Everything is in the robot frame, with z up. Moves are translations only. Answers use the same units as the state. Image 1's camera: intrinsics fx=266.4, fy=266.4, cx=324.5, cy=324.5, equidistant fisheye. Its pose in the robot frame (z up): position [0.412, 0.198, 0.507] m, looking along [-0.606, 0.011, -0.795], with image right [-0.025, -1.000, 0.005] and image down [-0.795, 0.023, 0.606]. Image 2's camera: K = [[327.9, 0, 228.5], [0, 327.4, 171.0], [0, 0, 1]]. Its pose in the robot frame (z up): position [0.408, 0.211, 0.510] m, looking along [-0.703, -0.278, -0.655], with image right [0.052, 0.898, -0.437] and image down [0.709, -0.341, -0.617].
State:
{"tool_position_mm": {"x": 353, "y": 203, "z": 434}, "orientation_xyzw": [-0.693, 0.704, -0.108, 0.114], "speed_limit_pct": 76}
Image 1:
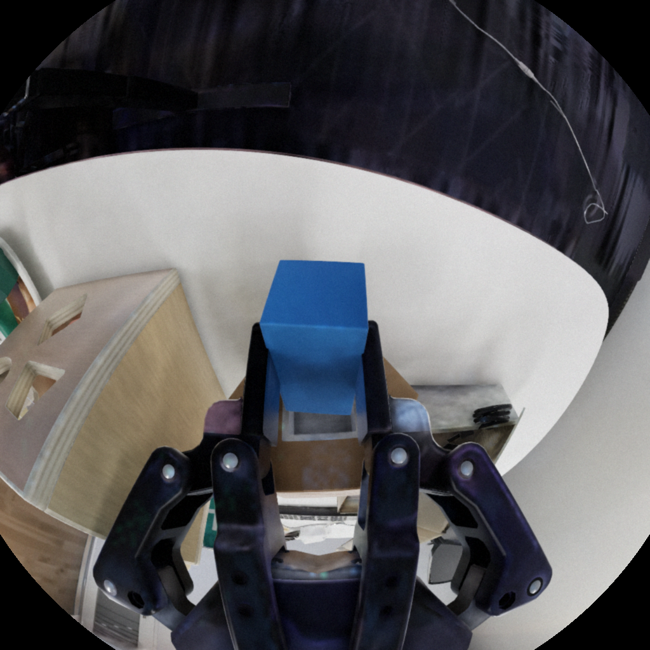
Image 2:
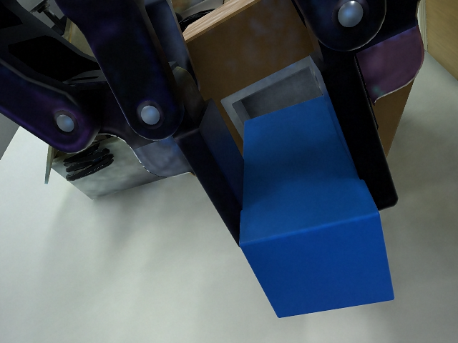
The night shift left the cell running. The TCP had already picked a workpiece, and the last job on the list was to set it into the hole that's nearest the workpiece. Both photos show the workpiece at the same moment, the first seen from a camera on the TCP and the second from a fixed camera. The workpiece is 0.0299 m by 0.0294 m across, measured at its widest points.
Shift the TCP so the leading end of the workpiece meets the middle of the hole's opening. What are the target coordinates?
{"x": 345, "y": 203, "z": 439}
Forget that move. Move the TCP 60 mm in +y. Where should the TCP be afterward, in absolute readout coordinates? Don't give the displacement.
{"x": 353, "y": 263, "z": 434}
